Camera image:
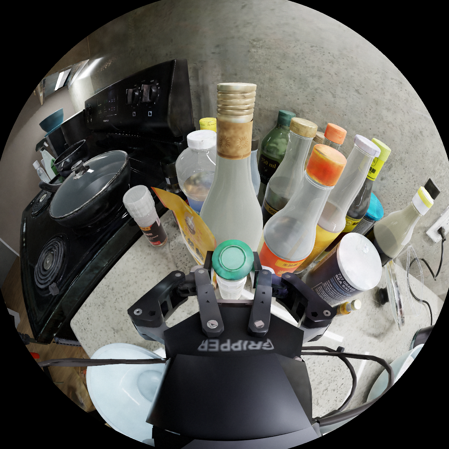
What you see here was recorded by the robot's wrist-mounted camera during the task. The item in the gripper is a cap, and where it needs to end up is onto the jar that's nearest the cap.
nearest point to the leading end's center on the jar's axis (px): (232, 264)
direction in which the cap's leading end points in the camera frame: [0.00, 0.49, 0.87]
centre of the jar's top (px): (231, 271)
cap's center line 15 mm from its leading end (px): (233, 259)
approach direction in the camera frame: [0.00, 0.60, 0.80]
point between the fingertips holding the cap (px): (232, 258)
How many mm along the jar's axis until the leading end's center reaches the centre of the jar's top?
Hard to tell from this far: about 7 to 27 mm. A closer look would settle it.
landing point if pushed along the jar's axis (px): (232, 270)
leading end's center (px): (232, 263)
